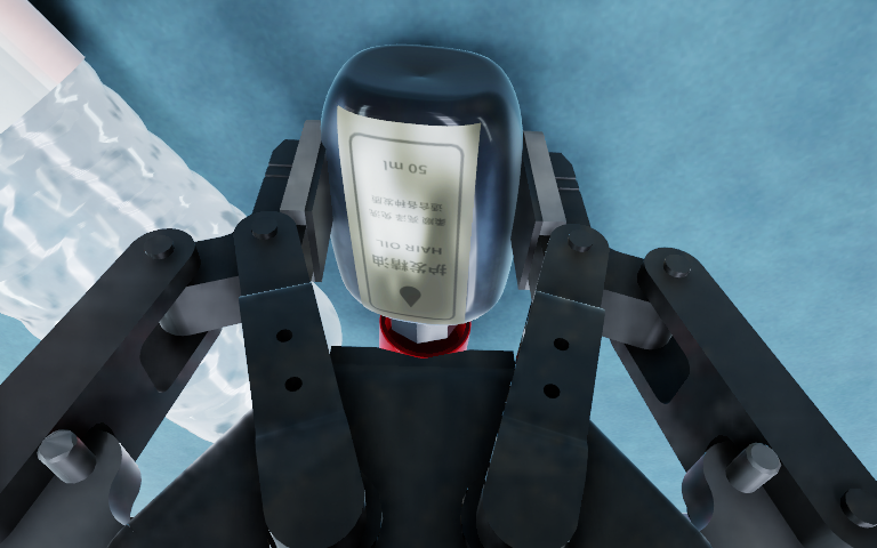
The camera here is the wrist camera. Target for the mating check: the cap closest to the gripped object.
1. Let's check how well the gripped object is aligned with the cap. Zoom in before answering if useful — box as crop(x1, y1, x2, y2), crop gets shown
crop(250, 110, 620, 480)
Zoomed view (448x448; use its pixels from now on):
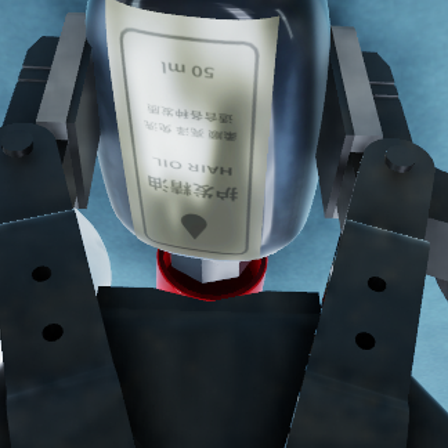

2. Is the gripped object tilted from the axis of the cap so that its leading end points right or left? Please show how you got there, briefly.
Leading end at (211, 244)
50 mm back along its center line: (209, 111)
If it were straight, that would be at (226, 108)
The difference has a component of 16.3 px left
At about 4.42 px/mm, that's 16.3 / 4.42 = 3.7 mm
Its back end leans asin(3.7 / 50) = 4° that way, so its leading end points right
Answer: Right

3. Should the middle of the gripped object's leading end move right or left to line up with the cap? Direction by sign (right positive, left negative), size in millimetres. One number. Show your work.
Leading end at (211, 244), cap at (212, 254)
Gap along the axis ≈ 2.2 mm
Pushed straight in, it lands at (210, 249)
Its miss has a component of 2.1 px left
Scale that way ≈ 3.53 px/mm
Offset = 2.1 / 3.53 = 0.6 mm
Answer: 0.6

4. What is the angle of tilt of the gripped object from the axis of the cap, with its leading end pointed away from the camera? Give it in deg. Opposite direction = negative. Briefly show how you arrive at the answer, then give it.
Leading end at (211, 244)
50 mm back along its center line: (209, 111)
If it were straight, that would be at (226, 108)
The difference has a component of 4.0 px toward the camera
At about 2.88 px/mm, that's 4.0 / 2.88 = 1.4 mm
Its back end leans asin(1.4 / 50) = 2° that way, so its leading end points away from the camera
Answer: 2

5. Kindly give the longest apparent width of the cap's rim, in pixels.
97 px

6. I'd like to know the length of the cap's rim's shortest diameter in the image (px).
77 px

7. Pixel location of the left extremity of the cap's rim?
(163, 249)

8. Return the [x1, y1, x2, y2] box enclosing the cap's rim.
[163, 217, 260, 295]

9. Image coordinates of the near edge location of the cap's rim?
(208, 295)

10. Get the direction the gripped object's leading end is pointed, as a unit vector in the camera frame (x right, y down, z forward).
[-0.01, 0.65, 0.76]
